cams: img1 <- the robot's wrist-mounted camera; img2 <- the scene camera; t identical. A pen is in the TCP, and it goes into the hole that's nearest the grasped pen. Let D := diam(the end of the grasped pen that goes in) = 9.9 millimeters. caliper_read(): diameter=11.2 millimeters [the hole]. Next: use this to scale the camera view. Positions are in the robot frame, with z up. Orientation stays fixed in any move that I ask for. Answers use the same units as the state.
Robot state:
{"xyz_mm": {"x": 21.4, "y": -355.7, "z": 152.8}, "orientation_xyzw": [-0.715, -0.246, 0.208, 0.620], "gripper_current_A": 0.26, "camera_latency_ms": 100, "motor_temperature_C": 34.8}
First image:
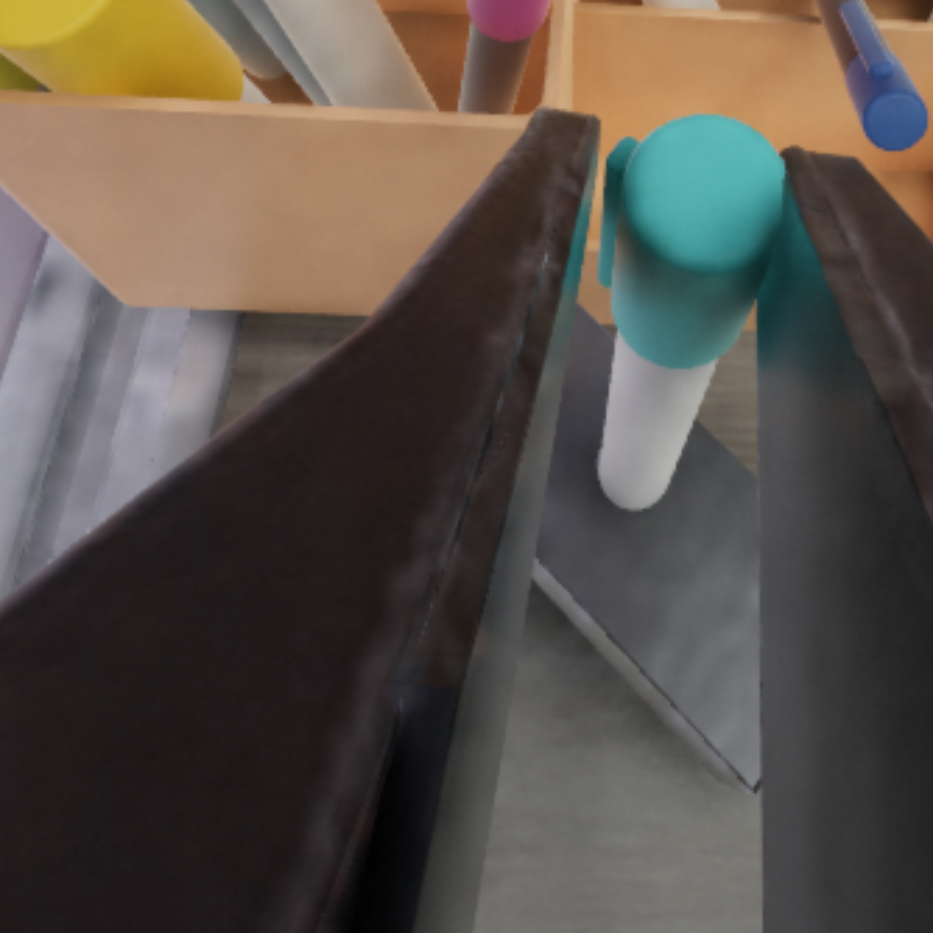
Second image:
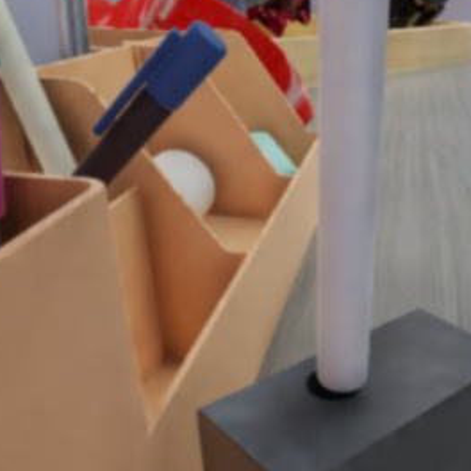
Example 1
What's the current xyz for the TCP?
{"x": 21.4, "y": -355.7, "z": 152.8}
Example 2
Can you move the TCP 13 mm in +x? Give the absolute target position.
{"x": 34.4, "y": -355.7, "z": 152.8}
